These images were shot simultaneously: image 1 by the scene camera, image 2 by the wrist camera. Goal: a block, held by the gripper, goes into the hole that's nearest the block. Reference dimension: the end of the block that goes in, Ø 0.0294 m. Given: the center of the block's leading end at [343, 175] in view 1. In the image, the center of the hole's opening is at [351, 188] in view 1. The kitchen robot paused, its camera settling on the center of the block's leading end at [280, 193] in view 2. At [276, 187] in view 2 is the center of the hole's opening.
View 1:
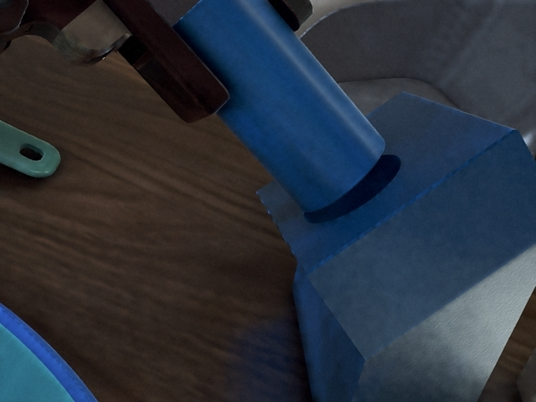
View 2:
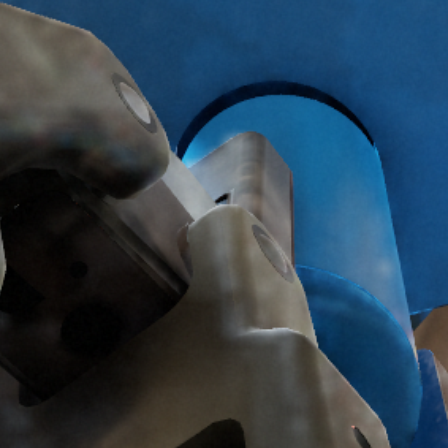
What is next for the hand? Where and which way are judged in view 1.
Tilt the block's tail end 8° to the right, pivoting on its leading end. Shift the block 0.6 mm further from the camera. Then push it straight in.
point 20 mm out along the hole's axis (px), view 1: [313, 129]
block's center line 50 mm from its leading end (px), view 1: [220, 35]
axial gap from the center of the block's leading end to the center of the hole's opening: 4.6 mm
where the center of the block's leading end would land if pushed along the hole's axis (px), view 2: [280, 186]
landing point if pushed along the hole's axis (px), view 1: [351, 188]
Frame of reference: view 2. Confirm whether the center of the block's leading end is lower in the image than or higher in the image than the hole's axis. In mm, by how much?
higher, 0.1 mm
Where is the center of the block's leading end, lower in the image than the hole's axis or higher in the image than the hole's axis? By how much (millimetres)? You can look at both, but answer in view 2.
higher, 0.1 mm
